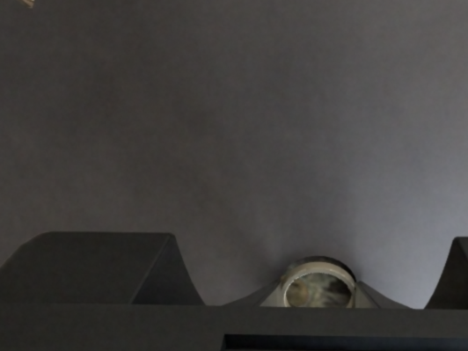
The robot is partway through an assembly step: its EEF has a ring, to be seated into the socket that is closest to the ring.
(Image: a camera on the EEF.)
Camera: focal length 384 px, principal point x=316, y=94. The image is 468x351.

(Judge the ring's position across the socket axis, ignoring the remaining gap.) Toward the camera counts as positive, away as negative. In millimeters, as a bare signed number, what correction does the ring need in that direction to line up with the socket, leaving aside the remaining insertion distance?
2.0
